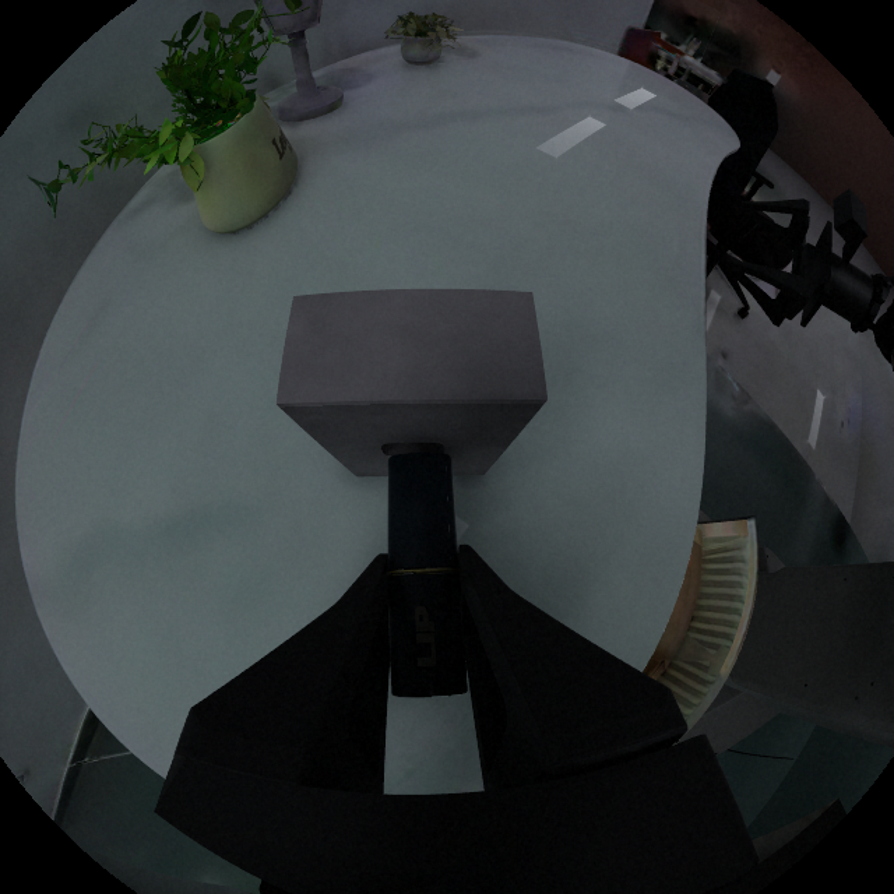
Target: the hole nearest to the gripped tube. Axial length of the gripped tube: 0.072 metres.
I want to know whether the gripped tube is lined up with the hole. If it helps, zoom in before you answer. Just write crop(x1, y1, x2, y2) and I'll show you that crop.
crop(280, 400, 630, 750)
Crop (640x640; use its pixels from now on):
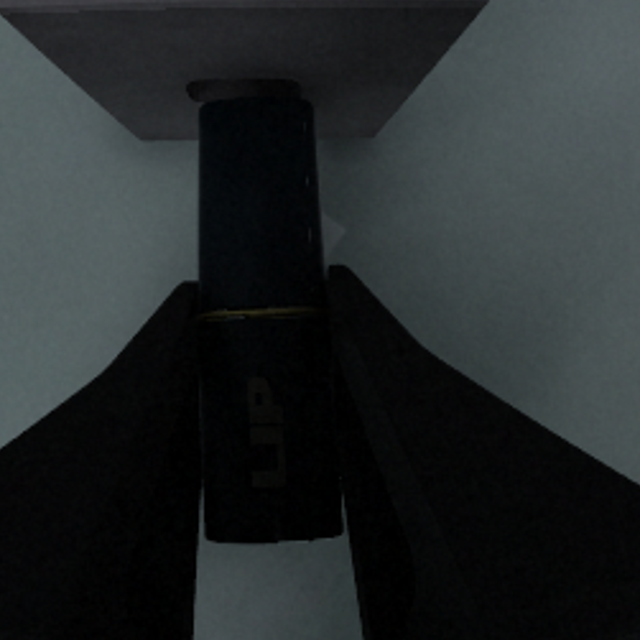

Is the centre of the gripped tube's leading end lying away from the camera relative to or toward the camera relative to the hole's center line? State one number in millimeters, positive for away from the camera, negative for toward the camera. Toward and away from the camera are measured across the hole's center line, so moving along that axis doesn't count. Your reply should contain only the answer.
-4.7

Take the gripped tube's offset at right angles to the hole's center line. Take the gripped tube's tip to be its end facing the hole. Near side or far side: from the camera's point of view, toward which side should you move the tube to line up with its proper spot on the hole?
Far side

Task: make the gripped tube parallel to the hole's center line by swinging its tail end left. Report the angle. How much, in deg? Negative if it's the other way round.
1

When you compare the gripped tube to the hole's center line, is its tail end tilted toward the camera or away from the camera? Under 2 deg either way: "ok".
toward

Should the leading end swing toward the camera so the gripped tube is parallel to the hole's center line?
yes
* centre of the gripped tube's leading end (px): (256, 119)
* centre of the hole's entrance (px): (244, 91)
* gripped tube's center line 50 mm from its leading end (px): (267, 400)
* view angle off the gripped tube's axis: 64 deg

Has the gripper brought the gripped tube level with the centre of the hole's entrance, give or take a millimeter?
no
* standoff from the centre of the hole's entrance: 6.4 mm
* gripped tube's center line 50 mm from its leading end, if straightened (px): (262, 394)
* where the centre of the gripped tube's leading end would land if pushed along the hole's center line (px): (256, 85)
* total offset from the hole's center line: 5.2 mm
